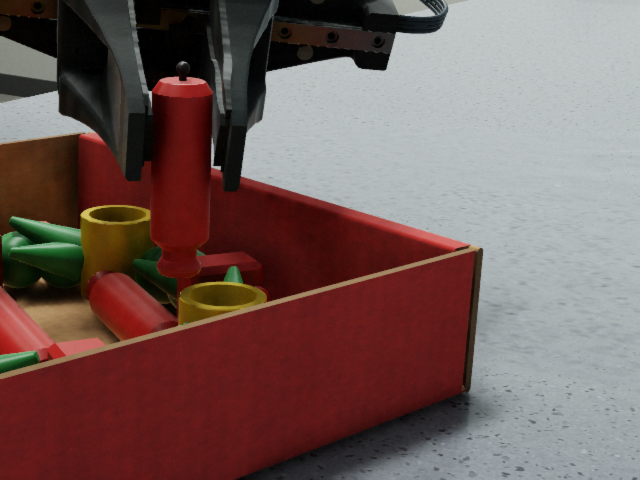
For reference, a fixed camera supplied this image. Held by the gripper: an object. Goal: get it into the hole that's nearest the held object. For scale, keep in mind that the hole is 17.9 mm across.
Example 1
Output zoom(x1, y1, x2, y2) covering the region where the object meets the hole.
zoom(30, 80, 300, 350)
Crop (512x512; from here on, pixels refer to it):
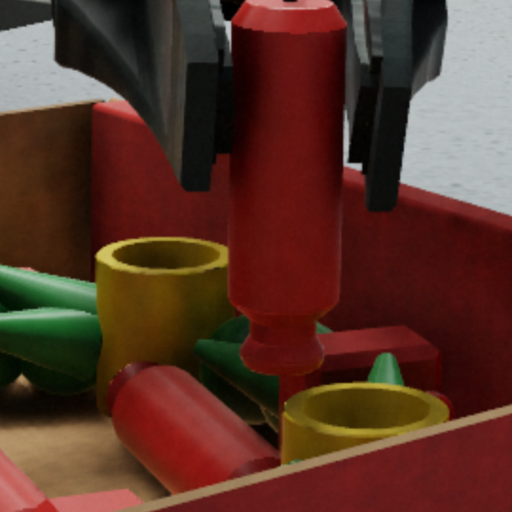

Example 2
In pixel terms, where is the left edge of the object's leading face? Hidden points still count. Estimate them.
(240, 363)

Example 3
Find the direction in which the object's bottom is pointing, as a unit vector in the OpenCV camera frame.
[-0.05, 0.96, 0.28]

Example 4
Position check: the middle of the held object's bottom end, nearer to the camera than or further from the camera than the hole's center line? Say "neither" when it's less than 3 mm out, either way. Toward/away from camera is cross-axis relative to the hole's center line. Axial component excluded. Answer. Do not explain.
Further

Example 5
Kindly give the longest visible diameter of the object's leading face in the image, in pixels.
84 px

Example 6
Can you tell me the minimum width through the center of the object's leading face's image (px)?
26 px

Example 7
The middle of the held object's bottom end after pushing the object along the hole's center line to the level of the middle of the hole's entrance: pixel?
(281, 398)

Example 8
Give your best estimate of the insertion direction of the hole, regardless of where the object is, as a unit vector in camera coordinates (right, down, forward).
[-0.04, 0.96, 0.28]

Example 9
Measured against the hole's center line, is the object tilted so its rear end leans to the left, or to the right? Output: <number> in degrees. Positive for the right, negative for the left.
0

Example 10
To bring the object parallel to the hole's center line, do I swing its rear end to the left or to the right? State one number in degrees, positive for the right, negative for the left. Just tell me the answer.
0

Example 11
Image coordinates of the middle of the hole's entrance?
(366, 408)

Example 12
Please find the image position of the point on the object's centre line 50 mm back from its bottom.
(289, 22)

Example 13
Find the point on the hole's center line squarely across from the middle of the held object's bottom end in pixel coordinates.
(367, 374)

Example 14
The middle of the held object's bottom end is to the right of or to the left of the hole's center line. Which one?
Left

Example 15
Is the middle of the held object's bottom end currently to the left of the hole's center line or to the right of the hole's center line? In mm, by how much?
Left, 12 mm

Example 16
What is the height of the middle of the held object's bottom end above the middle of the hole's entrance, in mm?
5 mm

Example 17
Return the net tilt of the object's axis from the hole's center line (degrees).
0°

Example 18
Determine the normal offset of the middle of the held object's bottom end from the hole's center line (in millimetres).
13 mm
